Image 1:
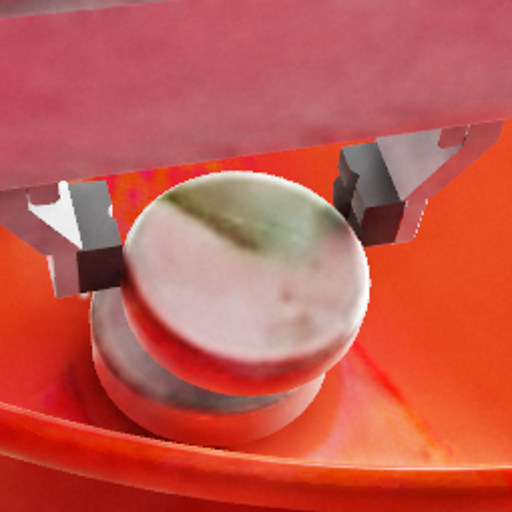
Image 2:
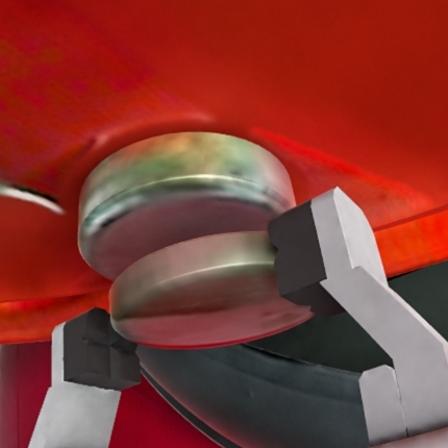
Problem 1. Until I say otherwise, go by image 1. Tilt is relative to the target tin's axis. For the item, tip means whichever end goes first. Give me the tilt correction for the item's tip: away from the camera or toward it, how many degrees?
Toward the camera, 4°
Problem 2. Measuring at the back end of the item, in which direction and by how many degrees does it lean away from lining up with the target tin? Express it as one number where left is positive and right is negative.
-2°
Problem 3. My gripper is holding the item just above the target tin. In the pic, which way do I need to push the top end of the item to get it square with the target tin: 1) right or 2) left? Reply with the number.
2
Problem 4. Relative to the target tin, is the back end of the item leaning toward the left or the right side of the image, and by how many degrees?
Toward the right side, 2 degrees
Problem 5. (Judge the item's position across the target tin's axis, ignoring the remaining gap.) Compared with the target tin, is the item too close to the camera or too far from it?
Too close
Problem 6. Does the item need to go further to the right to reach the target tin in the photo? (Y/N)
N
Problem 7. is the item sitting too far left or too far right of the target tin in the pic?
too far right
